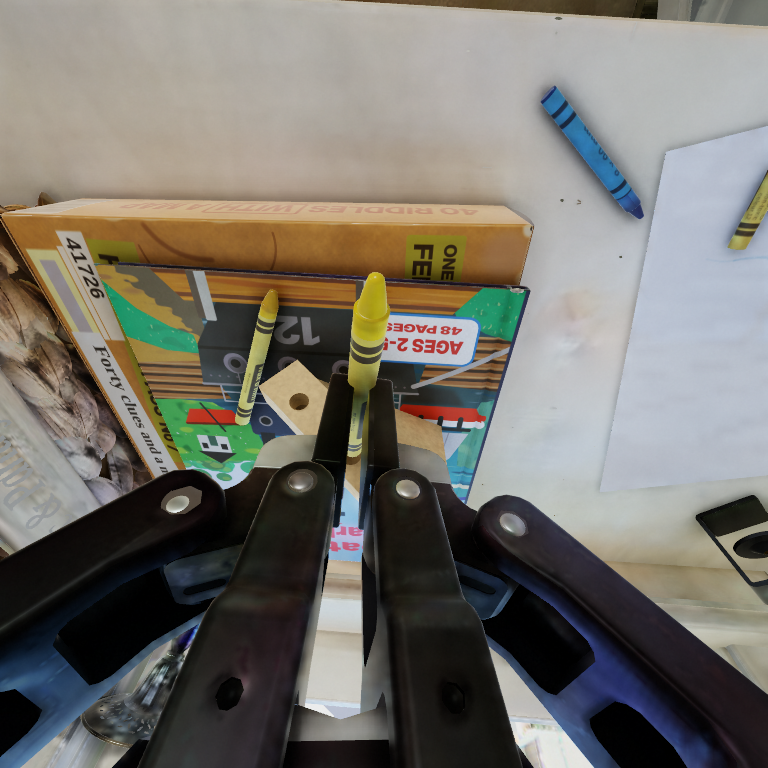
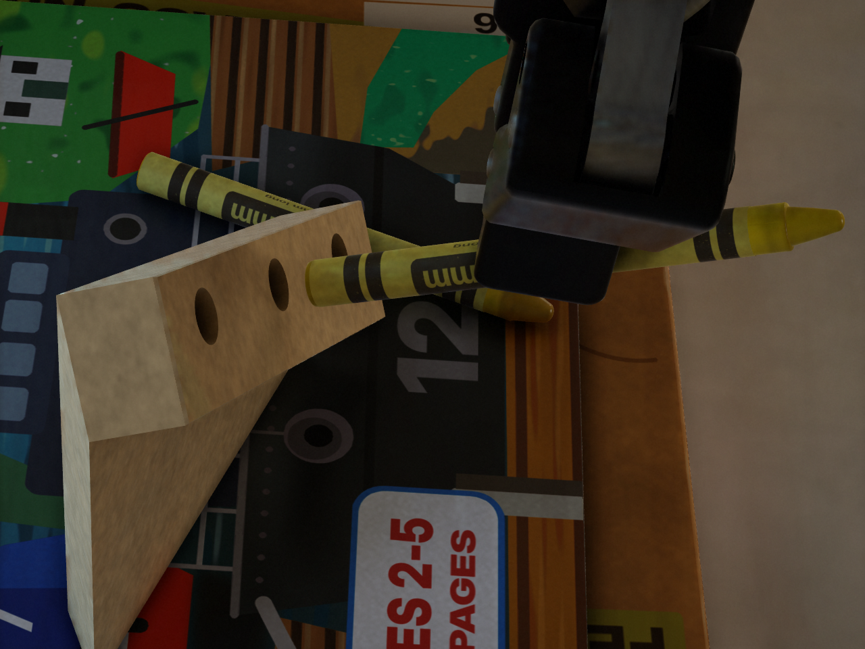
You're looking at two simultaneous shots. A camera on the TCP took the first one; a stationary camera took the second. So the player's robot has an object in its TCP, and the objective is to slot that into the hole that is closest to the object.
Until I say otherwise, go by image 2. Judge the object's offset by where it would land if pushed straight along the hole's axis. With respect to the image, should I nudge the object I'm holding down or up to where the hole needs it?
up
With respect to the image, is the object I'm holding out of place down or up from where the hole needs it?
down
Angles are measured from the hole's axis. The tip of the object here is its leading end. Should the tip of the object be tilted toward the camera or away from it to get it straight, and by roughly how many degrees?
Toward the camera, 2°
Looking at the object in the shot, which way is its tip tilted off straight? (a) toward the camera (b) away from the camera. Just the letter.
b
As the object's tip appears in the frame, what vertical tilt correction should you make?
Tip tilted down
